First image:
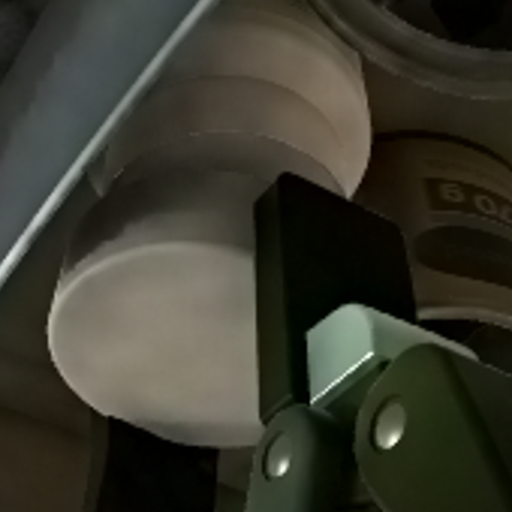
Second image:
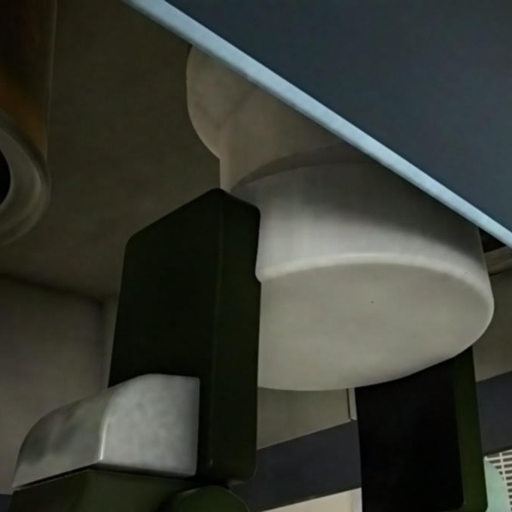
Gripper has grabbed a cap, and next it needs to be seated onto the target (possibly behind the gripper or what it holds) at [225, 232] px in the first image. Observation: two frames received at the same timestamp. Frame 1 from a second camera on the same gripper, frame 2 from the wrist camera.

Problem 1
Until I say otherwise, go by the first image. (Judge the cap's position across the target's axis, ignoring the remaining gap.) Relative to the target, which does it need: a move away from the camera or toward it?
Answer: toward
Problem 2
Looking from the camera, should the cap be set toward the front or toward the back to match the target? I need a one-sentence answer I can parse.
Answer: It should be set toward the front.
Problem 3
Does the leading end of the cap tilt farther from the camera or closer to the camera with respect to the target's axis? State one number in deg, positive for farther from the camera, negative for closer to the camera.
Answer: -1
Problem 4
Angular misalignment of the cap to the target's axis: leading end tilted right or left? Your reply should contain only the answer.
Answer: right
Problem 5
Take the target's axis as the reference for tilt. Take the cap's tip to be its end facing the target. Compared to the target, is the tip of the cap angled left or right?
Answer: Right.
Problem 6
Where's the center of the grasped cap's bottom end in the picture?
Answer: [213, 282]
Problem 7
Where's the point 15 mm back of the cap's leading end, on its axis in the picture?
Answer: [204, 357]
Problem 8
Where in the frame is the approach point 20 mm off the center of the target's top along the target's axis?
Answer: [225, 328]
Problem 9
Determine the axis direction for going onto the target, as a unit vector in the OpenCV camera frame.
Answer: [0.06, -0.77, 0.64]
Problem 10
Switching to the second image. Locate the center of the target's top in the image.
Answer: [343, 213]
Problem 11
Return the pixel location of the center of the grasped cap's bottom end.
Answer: [334, 250]
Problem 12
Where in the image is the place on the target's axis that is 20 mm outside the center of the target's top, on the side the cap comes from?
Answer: [354, 322]
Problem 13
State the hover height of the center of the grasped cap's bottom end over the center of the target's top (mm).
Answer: 8.2 mm
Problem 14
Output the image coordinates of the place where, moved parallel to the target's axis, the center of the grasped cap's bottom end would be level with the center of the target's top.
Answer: [330, 206]
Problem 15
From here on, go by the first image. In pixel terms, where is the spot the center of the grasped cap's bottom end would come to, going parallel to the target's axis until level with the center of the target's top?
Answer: [213, 245]
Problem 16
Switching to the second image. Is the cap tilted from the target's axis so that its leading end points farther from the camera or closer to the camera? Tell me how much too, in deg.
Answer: farther, 4°
